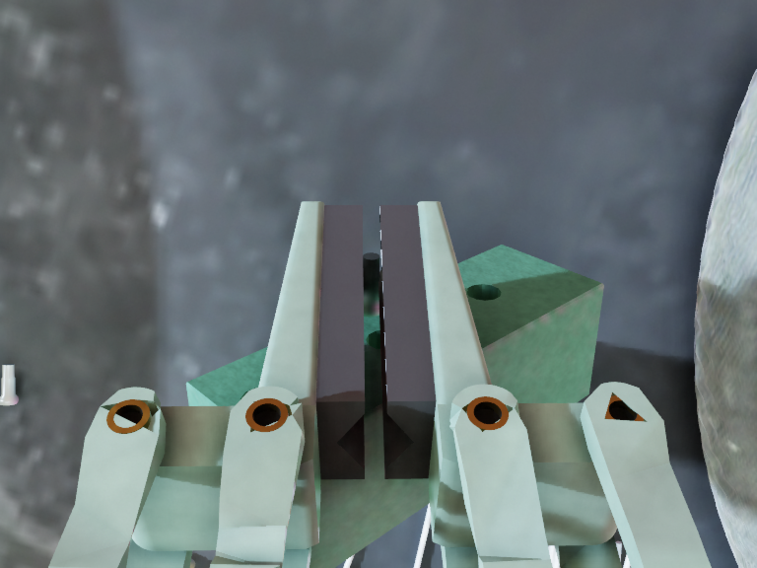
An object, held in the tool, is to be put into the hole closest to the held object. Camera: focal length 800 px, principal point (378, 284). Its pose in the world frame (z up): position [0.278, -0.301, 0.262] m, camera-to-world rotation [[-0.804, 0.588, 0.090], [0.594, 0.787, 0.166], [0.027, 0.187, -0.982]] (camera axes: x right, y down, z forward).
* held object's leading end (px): (369, 312)
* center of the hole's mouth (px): (385, 339)
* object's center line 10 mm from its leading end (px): (370, 271)
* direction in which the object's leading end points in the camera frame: [-0.03, 0.89, 0.46]
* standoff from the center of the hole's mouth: 3.9 mm
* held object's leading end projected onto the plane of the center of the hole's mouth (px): (370, 327)
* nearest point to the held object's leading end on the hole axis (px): (385, 324)
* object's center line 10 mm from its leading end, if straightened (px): (369, 271)
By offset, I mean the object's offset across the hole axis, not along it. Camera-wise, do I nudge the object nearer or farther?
nearer
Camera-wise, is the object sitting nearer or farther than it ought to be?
farther
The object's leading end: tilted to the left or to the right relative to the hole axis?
left
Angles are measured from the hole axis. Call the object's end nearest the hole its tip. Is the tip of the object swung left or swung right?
It's swung left.
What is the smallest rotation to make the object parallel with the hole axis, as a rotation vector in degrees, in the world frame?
[1, 0, 2]
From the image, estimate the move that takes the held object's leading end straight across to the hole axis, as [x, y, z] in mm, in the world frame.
[-1.7, 3.1, 5.0]
